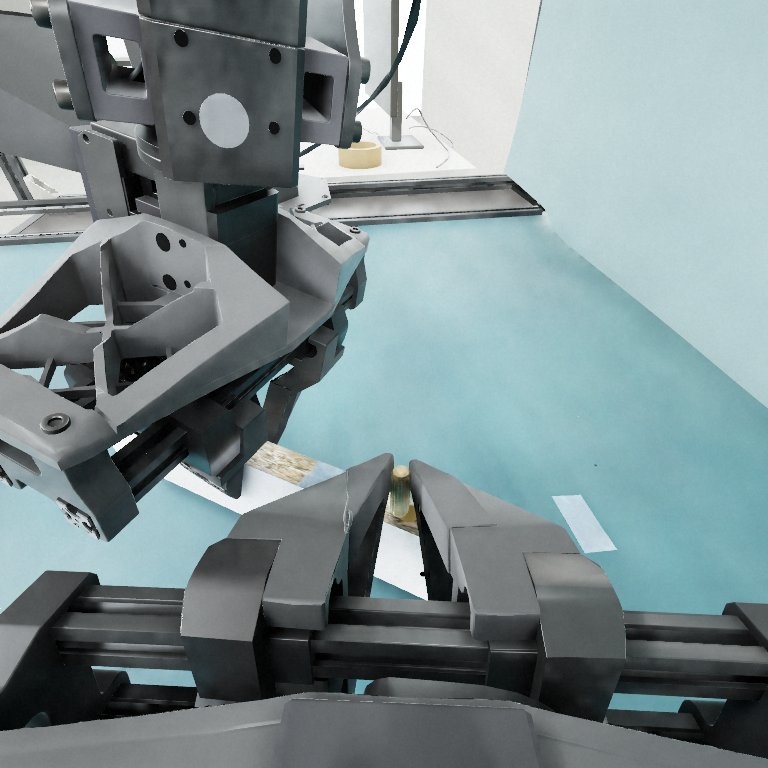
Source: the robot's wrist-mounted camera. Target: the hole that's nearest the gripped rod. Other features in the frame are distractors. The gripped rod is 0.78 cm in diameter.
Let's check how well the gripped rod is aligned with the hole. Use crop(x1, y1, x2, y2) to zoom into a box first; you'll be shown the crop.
crop(350, 450, 450, 550)
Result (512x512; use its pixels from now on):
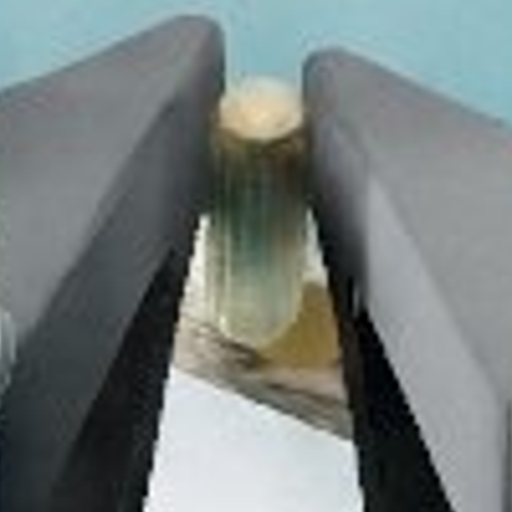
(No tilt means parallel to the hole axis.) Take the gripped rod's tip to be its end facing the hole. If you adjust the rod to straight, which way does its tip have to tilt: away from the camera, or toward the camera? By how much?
Away from the camera, 3.1 degrees
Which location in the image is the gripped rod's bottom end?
x=252, y=314
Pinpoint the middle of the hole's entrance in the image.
x=299, y=325
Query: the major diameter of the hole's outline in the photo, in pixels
102 px
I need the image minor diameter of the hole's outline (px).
88 px
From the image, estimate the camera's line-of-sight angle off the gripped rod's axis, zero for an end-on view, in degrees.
35.6°
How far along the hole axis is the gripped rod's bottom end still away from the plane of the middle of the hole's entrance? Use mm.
1.2 mm
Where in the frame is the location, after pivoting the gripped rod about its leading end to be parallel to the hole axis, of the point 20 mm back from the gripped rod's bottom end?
x=259, y=161
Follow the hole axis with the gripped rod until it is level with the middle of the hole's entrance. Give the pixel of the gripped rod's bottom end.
x=252, y=322
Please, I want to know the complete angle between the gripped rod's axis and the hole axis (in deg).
3.1°
